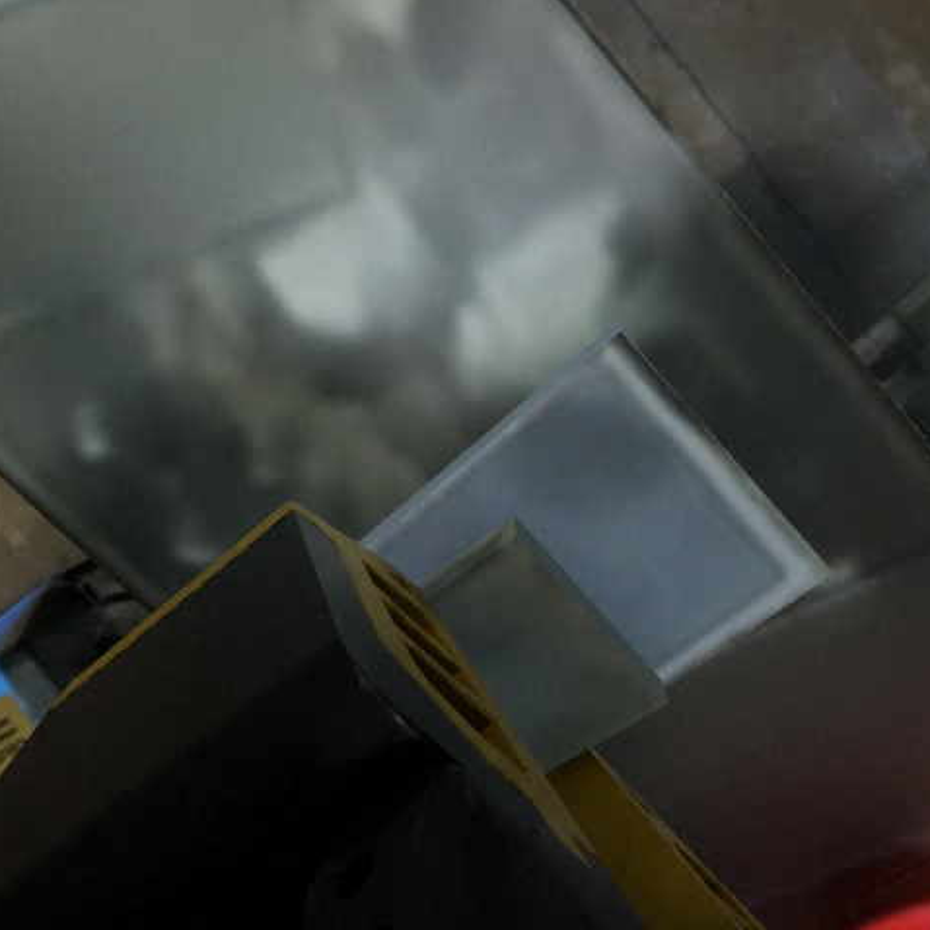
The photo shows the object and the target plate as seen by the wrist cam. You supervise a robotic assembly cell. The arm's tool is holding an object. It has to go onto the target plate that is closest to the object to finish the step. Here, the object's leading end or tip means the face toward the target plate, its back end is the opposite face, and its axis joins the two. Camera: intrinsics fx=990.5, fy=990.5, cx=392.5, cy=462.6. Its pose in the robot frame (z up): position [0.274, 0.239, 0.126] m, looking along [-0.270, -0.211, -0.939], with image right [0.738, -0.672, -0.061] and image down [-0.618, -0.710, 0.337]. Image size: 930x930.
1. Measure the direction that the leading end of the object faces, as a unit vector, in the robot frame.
[0.10, 0.10, -0.99]
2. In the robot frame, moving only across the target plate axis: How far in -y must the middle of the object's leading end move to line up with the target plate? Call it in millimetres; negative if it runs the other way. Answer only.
0.3
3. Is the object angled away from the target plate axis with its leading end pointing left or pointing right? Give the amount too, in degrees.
Right, 0.5°
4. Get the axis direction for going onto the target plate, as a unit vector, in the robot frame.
[0.00, 0.00, -1.00]
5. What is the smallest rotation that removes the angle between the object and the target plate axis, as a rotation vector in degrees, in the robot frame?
[-6, 6, 0]
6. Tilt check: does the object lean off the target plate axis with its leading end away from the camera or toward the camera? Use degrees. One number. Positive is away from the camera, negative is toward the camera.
-8.1
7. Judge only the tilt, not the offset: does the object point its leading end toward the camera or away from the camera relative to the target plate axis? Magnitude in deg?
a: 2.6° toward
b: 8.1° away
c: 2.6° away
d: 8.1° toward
d
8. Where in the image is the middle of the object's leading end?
(427, 707)
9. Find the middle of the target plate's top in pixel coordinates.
(434, 679)
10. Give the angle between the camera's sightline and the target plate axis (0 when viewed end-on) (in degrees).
32.0°
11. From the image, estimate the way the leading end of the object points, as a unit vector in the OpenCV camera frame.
[0.07, -0.47, 0.88]
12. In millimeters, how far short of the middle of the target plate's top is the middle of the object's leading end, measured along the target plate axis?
6.6 mm
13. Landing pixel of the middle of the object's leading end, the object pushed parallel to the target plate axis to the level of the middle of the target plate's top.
(429, 680)
